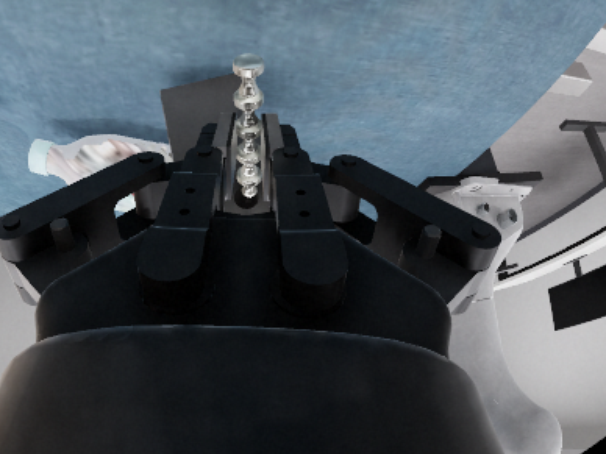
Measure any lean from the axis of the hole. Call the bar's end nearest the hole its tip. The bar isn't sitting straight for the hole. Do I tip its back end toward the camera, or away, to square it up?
Toward
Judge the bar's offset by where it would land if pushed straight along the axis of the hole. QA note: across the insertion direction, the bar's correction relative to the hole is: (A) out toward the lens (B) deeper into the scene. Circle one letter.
A
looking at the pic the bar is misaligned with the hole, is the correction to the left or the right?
to the left
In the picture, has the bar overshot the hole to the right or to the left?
It has overshot to the right.
